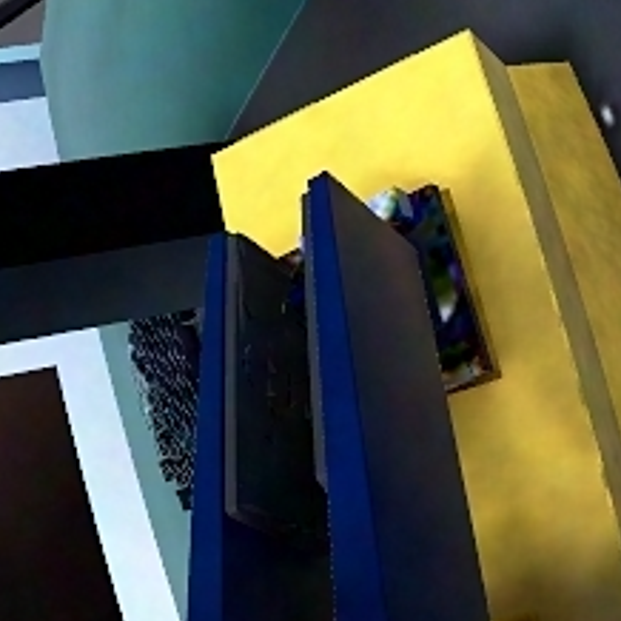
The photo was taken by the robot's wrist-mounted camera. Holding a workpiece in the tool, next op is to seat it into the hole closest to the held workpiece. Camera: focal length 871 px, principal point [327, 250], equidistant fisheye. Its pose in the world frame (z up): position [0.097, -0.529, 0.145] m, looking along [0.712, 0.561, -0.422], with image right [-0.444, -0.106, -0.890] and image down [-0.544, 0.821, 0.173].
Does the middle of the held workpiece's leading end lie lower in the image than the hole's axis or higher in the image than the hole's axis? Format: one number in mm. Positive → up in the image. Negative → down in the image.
-0.4
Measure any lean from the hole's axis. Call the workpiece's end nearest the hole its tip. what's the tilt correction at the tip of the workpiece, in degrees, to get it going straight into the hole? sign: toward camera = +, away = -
-3°
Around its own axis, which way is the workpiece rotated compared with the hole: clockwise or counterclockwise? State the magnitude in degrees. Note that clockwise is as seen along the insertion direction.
counterclockwise, 2 deg
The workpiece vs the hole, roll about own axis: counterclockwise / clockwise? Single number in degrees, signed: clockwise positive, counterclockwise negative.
-2
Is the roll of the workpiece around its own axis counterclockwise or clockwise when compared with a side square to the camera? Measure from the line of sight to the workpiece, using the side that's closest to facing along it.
counterclockwise
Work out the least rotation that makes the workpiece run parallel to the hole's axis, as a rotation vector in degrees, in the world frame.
[1, -3, -2]
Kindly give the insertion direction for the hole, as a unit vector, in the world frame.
[0.30, 0.54, -0.79]
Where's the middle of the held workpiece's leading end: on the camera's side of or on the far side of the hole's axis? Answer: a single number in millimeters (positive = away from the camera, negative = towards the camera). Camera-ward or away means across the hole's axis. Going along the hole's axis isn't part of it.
0.4
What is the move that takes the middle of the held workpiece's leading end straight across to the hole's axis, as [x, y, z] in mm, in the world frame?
[-0.1, -0.4, -0.3]
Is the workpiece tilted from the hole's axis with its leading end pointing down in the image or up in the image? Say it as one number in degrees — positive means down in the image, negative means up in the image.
1
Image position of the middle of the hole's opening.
[388, 311]
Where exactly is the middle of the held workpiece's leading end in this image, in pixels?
[382, 311]
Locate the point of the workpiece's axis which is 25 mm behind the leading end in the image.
[309, 295]
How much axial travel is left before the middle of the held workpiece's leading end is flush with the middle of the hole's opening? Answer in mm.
1.7 mm
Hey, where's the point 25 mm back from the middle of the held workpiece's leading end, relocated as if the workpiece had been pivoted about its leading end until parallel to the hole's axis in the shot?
[315, 300]
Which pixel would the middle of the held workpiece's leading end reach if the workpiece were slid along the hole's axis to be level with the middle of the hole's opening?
[385, 312]
